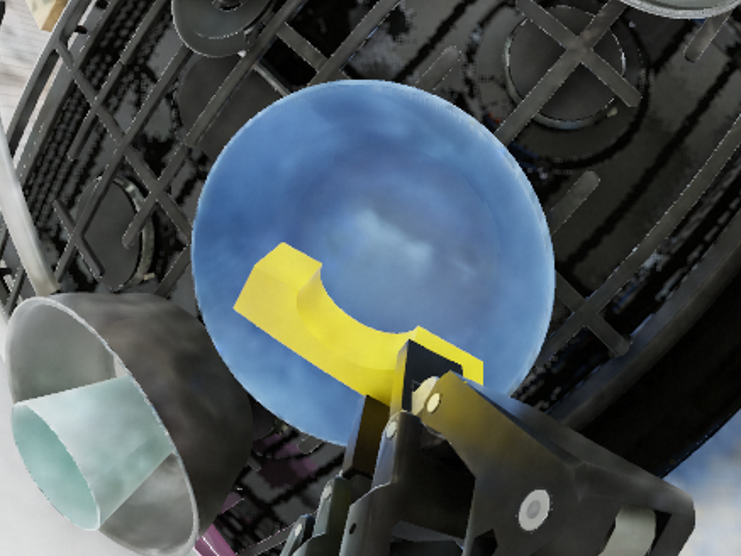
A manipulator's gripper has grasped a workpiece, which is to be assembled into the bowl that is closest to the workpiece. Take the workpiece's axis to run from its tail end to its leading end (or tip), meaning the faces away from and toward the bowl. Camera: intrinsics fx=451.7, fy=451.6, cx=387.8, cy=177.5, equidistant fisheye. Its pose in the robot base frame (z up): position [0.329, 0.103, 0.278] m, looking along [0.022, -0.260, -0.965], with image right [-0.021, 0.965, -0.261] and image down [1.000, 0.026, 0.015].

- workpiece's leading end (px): [369, 324]
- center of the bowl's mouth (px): [347, 281]
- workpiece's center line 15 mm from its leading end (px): [359, 344]
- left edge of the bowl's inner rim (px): [193, 265]
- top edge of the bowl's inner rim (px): [347, 84]
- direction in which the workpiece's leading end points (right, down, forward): [0.20, -0.19, 0.96]
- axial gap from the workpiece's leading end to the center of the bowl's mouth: 14.5 mm
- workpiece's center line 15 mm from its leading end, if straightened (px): [357, 337]
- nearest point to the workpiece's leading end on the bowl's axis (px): [334, 290]
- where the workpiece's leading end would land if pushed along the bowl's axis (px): [380, 313]

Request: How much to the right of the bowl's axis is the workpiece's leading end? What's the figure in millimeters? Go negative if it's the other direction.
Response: 14.1

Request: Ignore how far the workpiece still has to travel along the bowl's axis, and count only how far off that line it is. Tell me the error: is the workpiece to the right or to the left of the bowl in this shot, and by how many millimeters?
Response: To the right, 14.1 millimeters

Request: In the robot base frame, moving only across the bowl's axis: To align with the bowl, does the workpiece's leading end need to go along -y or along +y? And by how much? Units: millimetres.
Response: -y, 14.3 mm

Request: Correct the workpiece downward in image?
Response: No

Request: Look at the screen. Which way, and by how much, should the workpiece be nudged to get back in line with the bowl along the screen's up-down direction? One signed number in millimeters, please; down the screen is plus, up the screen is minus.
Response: -12.6 mm

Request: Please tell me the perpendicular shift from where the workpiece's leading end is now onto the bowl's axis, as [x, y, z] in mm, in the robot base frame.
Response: [-12.2, -14.3, 0.0]

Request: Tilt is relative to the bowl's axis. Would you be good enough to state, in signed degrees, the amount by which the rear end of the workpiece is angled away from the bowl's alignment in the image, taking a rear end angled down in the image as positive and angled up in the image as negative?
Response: +10°

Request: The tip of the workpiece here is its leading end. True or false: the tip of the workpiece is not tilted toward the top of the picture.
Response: False

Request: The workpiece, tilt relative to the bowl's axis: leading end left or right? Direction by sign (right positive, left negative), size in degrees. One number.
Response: -4

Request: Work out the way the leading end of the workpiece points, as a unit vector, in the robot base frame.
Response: [-0.18, -0.07, -0.98]
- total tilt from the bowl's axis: 11°
